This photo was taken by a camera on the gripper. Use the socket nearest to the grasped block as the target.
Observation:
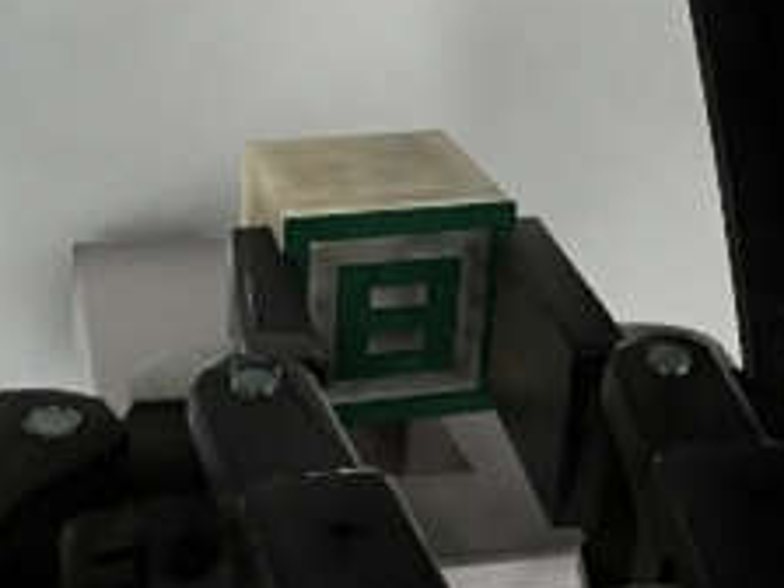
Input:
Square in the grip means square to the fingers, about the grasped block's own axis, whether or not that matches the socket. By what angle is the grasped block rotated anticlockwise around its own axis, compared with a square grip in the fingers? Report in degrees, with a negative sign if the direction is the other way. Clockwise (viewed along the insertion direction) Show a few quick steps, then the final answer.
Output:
Across its leading end, its midline runs from (258, 379) to (463, 359)
Square in the fingers, that would run from (257, 373) to (466, 364)
So it's rolled about 6° anticlockwise
So: 6
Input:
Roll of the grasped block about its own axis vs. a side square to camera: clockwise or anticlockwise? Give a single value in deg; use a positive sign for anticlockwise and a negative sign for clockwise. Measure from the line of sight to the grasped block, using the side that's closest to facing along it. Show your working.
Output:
Across its leading end, its midline runs from (258, 379) to (463, 359)
Square to the camera, that would run from (257, 364) to (469, 373)
So it's rolled about 16° anticlockwise
So: 16
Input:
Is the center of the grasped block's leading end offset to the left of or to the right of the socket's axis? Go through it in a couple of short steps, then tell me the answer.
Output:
Leading end at (363, 369), socket at (336, 426)
Gap along the axis ≈ 8.5 mm
Pushed straight in, it lands at (358, 426)
Its miss has a component of 21.9 px to the right
Scale that way ≈ 7.47 px/mm
Offset = 21.9 / 7.47 = 2.9 mm
So: Right
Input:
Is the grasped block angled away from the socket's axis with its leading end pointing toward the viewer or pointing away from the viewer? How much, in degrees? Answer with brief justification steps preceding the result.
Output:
If it were straight, the grasped block would be seen about 65° from end-on
It's seen about 61° from end-on
Its rear end leans 65 - 61 = 4° toward the viewer, so its leading end points away from the viewer
So: Away, 4°
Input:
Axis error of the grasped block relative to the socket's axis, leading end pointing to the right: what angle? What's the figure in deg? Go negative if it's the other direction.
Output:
1
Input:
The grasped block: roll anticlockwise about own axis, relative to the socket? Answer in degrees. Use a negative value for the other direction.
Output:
1
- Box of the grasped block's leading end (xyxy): [239, 314, 498, 434]
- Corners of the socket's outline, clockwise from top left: (211, 384), (412, 374), (475, 471), (246, 487)
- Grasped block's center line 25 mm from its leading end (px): (371, 192)
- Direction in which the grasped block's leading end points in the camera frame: [0.02, 0.95, 0.30]
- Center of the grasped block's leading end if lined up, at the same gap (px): (340, 369)
